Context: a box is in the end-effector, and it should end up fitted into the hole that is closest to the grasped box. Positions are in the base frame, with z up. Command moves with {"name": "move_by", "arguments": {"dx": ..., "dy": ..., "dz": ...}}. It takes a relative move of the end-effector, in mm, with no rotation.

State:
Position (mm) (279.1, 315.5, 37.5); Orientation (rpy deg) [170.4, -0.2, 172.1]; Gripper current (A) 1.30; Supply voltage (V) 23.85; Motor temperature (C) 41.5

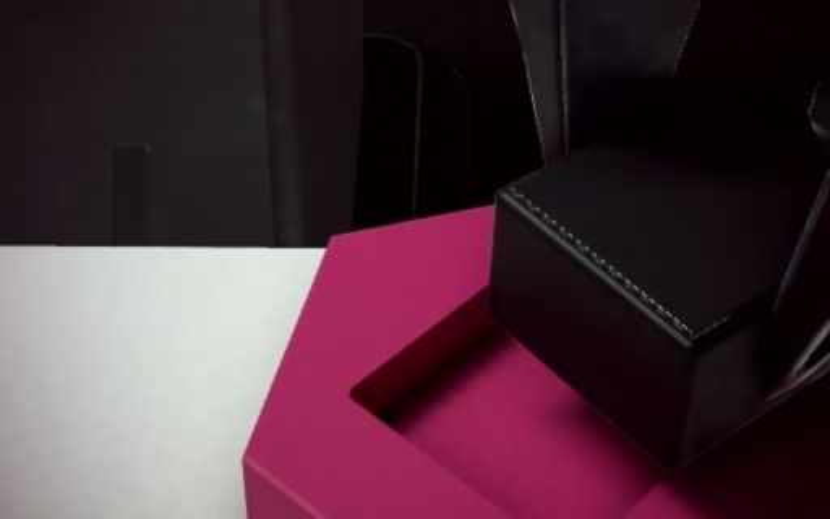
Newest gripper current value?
1.30 A
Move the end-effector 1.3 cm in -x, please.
{"name": "move_by", "arguments": {"dx": -13.0, "dy": 0.0, "dz": 0.0}}
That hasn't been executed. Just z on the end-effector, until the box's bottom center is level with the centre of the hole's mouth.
{"name": "move_by", "arguments": {"dx": 0.0, "dy": 0.0, "dz": -8.1}}
